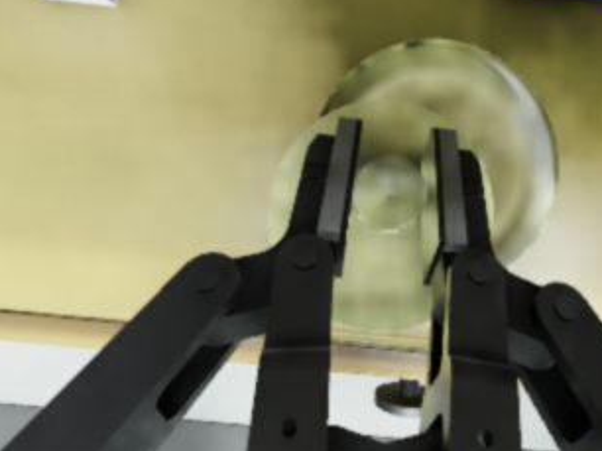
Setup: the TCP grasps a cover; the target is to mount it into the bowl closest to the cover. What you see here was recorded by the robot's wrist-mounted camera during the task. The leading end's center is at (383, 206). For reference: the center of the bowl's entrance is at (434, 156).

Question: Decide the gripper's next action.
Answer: Tilt the cover's tail end 3° left and 7° toward the bottom of the picture, pivoting on its leading end. Move the cover 18.0 mm right and 17.4 mm toward the top of the picture. Then push it straight in.
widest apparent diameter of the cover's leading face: 232 px
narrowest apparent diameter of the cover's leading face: 224 px
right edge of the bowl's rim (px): (548, 156)
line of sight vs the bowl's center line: 8°

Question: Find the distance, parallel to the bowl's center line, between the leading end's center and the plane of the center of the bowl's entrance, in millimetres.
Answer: Can't tell exactly when looking along the axis: roughly 5 to 24 mm. A look from the side would help.
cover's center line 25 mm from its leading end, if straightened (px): (383, 206)
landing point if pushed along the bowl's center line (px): (383, 205)
